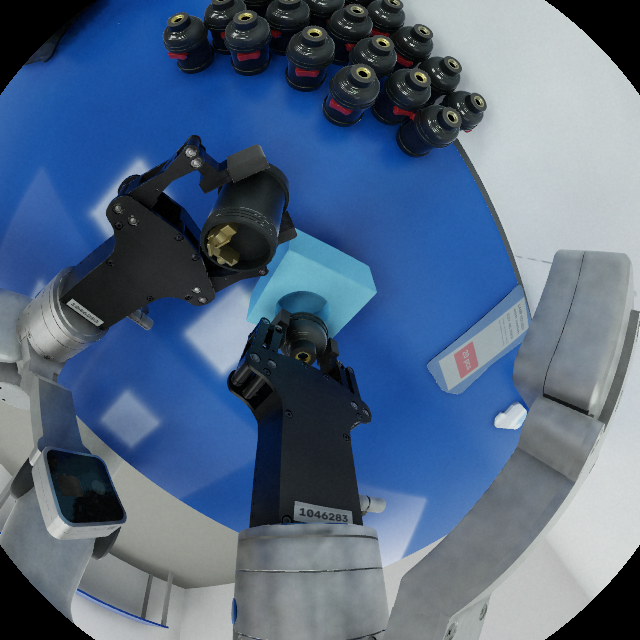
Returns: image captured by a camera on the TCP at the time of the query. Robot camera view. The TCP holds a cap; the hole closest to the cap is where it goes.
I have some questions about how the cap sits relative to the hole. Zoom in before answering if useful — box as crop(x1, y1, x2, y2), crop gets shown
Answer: crop(230, 260, 370, 400)
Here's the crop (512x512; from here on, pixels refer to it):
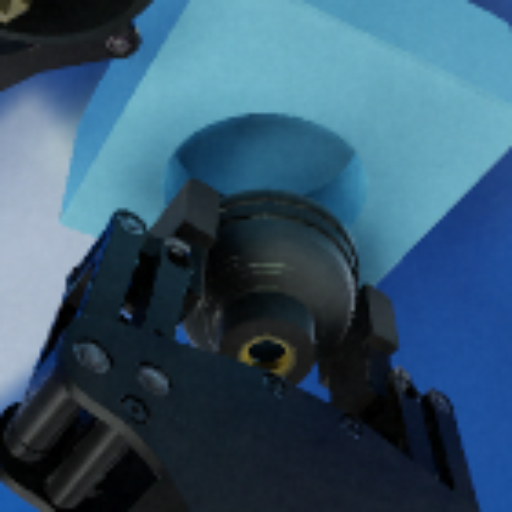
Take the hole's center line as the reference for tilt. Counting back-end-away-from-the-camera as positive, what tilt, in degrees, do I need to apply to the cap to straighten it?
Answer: 14.9 degrees
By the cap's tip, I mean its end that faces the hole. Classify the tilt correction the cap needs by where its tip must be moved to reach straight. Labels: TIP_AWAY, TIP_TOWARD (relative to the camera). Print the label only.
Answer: TIP_TOWARD
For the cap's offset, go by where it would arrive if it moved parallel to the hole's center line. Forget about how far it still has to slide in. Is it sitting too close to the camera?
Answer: No
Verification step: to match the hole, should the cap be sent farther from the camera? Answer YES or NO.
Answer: NO
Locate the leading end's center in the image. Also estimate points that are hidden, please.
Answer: x=264, y=268
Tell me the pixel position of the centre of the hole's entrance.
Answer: x=264, y=191
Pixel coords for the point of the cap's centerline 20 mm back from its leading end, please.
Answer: x=265, y=323
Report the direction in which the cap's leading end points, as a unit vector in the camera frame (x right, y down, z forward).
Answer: [-0.06, -0.52, 0.85]
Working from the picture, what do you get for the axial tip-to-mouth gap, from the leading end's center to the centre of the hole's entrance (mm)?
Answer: 5.1
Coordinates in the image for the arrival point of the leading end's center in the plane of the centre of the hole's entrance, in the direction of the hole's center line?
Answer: x=264, y=250
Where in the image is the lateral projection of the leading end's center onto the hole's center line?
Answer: x=264, y=209
